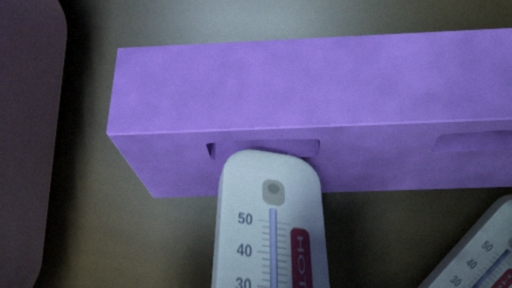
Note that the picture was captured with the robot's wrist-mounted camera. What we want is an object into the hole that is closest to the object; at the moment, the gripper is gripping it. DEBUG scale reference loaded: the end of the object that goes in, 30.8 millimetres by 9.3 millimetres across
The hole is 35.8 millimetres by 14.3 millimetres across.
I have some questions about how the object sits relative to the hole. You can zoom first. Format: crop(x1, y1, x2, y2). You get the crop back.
crop(130, 28, 390, 288)
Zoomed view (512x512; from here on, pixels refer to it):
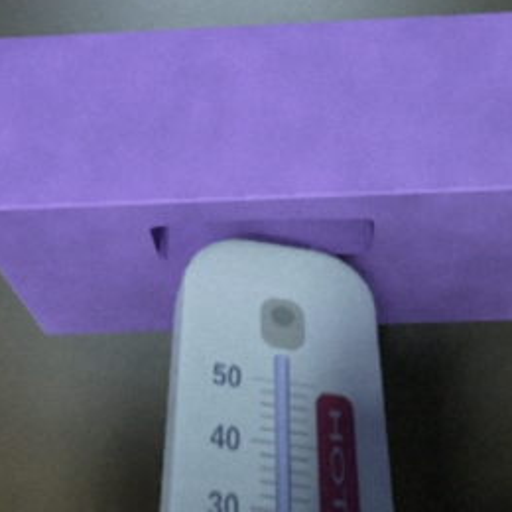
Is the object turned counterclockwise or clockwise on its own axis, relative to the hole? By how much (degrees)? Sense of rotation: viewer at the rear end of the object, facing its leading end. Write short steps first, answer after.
Across its leading end, its midline runs from [211, 249] to [336, 268]
Matched to the hole, that would run from [210, 261] to [339, 256]
So it's rolled about 17° clockwise
Answer: clockwise, 17 degrees
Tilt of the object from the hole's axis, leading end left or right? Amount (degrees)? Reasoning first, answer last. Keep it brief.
Leading end at [274, 259]
30 mm back along its center line: [276, 419]
If it were straight, that would be at [278, 440]
The difference has a component of 1.6 px left
At about 6.79 px/mm, that's 1.6 / 6.79 = 0.2 mm
Its rear end leans asin(0.2 / 30) = 0° that way
Answer: 0 degrees
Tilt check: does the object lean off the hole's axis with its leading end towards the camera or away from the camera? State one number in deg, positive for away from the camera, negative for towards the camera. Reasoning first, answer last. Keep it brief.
If it were straight, the object would be seen about 66° from end-on
It's seen about 50° from end-on
Its rear end leans 66 - 50 = 16° towards the camera, so its leading end points away from the camera
Answer: 16
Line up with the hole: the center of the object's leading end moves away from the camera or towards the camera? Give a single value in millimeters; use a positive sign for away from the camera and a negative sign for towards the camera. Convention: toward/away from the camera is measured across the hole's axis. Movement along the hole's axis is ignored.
-1.6
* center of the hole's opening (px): [262, 238]
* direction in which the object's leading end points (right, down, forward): [0.01, -0.75, 0.66]
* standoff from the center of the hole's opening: 2.9 mm
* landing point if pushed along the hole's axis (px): [274, 242]
